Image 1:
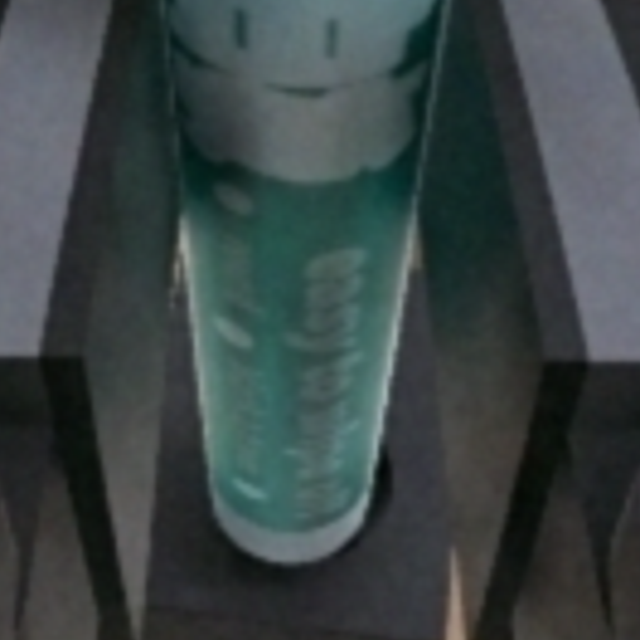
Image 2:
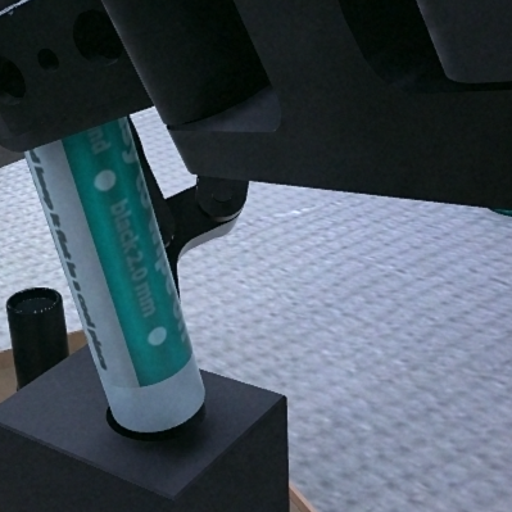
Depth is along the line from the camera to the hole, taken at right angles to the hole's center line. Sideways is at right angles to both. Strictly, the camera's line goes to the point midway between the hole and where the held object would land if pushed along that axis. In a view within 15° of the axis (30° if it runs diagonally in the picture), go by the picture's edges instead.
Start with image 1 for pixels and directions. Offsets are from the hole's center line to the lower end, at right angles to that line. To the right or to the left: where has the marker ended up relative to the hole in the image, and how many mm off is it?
To the left, 1.4 mm

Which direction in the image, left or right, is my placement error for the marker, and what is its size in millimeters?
Left, 1.4 mm

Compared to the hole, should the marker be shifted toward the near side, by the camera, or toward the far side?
Toward the far side, 4.3 mm.

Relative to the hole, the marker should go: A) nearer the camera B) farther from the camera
B

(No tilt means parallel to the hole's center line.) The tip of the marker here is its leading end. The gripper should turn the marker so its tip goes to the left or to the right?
So the tip goes to the left.

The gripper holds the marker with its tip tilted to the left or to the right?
The tip is tilted to the right.
